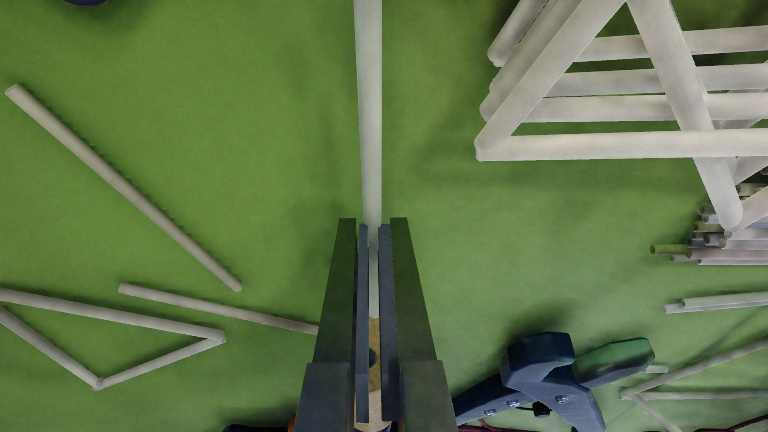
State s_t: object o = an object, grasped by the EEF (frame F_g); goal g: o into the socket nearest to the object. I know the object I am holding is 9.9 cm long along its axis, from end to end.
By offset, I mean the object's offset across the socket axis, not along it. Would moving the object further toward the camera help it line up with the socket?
Yes

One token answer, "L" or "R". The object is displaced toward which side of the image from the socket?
R
